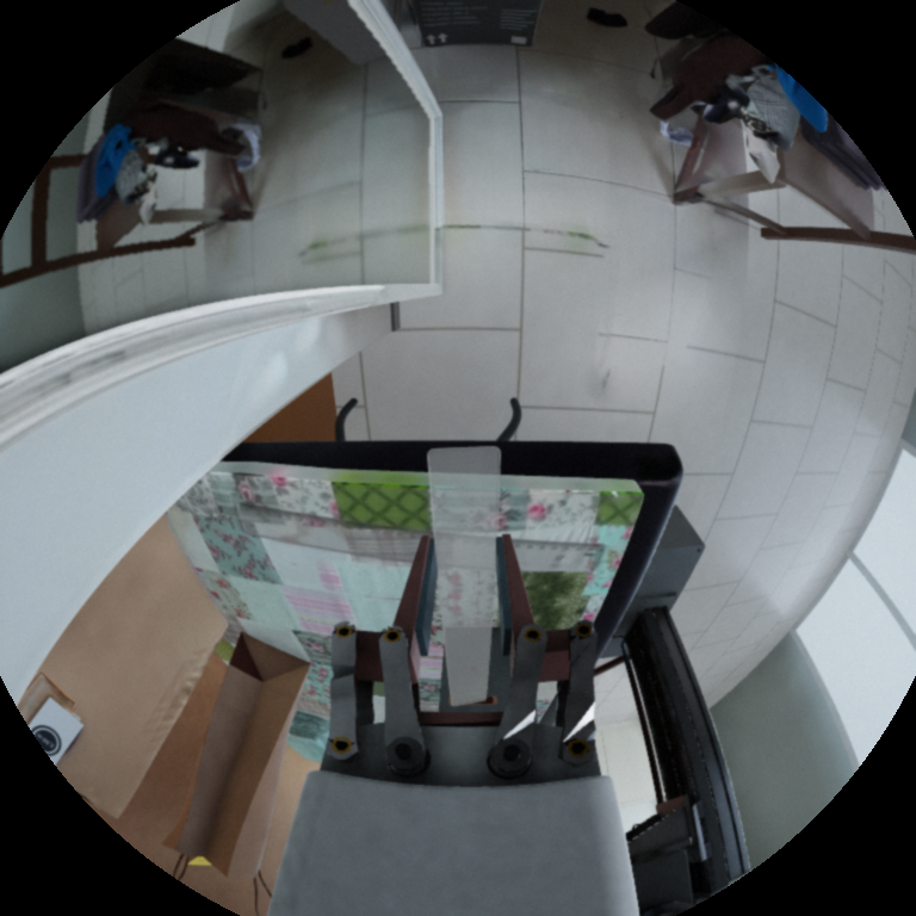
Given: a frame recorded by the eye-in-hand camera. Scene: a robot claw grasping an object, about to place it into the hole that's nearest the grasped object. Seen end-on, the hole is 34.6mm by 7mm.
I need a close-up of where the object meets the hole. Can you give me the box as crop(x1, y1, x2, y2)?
crop(410, 630, 530, 750)
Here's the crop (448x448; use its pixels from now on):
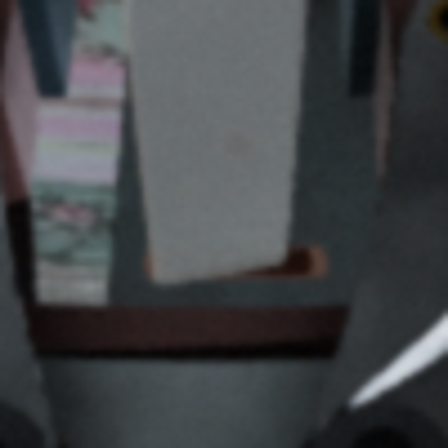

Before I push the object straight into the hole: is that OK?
Not yet. Tilt the object's tail end 5 degrees toward the viewer, pivoting on its leading end. Roll it 13 degrees clockwise, as seen from its tail end. Shift the object 4 mm to the right and 3 mm away from the viewer. Then push it straight in.

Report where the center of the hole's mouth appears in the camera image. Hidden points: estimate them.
(235, 262)

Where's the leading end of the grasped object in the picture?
(220, 272)

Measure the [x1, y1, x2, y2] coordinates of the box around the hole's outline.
[158, 248, 312, 276]

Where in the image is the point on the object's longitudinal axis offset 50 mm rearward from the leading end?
(218, 167)

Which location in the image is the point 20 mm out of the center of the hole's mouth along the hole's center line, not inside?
(234, 230)

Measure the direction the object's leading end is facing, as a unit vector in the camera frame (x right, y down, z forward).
[0.03, 0.92, 0.40]

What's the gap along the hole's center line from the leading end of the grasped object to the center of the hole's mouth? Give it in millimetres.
Unclear from this far: about 0 to 30 mm. A closer look would settle it.

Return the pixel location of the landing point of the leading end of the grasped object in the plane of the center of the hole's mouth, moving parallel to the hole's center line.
(220, 274)

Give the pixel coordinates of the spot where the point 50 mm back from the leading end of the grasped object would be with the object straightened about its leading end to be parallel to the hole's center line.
(213, 185)
